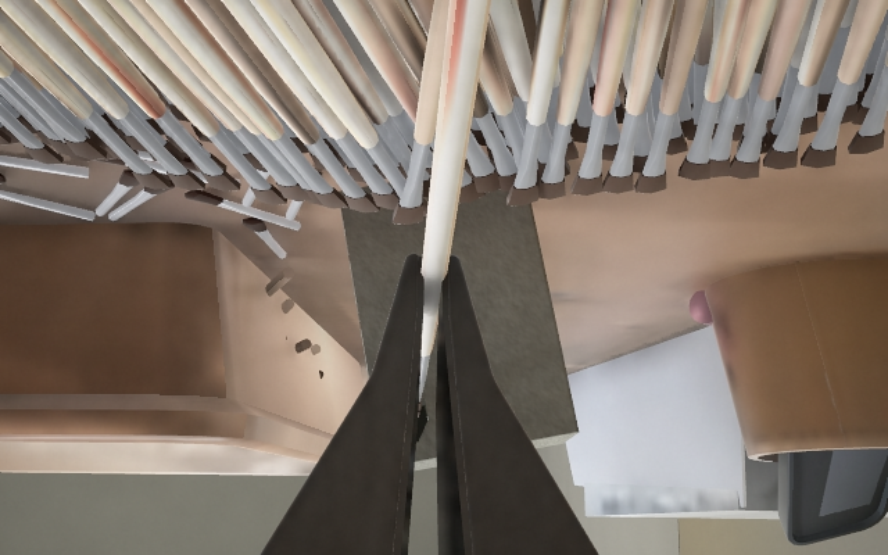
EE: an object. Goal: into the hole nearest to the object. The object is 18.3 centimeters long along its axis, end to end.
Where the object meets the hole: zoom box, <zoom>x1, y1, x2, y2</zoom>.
<zoom>370, 320, 510, 460</zoom>
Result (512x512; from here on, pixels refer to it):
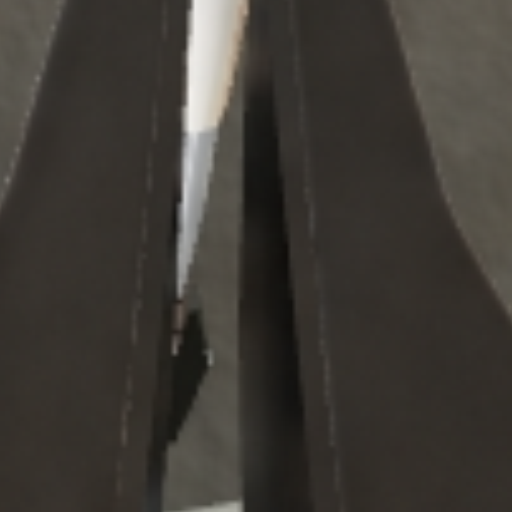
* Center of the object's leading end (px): [167, 312]
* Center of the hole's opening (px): [161, 364]
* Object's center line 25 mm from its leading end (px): [183, 193]
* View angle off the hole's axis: 6°
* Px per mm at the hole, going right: 15.2
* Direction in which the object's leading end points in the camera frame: [-0.06, 0.39, 0.92]

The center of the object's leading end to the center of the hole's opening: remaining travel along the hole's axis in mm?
Can't tell exactly from nearly end-on: about 0 to 18 mm. A look from the side would help.
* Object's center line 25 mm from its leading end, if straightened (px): [160, 262]
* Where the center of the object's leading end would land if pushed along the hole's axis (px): [169, 326]

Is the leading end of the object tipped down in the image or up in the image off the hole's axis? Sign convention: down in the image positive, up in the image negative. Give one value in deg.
9

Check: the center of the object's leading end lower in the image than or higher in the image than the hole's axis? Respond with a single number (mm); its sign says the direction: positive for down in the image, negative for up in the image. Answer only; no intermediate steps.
-2.5
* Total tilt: 10°
